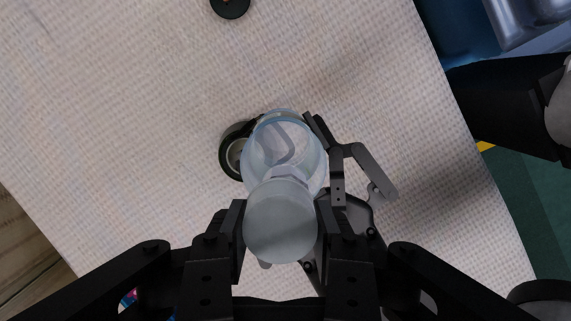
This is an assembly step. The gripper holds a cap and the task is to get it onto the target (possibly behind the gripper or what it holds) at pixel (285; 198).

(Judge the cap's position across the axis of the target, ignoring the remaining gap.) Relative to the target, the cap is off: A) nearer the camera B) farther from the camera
B

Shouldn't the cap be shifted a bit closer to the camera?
Yes

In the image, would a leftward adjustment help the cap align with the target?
No

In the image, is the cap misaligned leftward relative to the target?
Yes

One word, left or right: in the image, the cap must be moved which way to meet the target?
right
